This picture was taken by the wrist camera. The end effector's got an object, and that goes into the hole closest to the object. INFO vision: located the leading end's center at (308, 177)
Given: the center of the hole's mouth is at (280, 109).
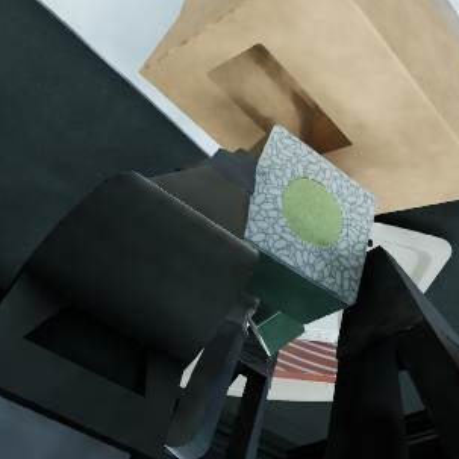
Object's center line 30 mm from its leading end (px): (277, 261)
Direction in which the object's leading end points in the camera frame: [0.27, -0.72, 0.64]
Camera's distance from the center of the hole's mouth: 15.5 cm
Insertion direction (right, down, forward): [0.32, -0.79, 0.53]
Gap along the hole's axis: 13 mm
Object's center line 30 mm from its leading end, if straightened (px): (271, 267)
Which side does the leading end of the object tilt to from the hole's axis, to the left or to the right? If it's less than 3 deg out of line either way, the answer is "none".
none
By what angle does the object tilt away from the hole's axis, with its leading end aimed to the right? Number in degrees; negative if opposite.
-1
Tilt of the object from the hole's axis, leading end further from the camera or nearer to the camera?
Further
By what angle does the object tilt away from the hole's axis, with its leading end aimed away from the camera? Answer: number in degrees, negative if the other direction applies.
8
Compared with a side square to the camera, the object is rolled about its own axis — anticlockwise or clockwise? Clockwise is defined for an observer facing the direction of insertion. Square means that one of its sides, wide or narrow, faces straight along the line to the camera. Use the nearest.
Clockwise
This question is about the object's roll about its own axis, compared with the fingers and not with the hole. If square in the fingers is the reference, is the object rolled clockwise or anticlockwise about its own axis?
Anticlockwise
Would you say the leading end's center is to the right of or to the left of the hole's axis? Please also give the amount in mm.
Right, 15 mm
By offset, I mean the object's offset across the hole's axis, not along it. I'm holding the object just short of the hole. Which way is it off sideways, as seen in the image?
Right.
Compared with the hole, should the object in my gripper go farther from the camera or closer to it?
It should go closer to the camera.
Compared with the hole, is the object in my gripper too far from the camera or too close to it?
It's too far from the camera.
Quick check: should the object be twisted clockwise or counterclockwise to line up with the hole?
clockwise
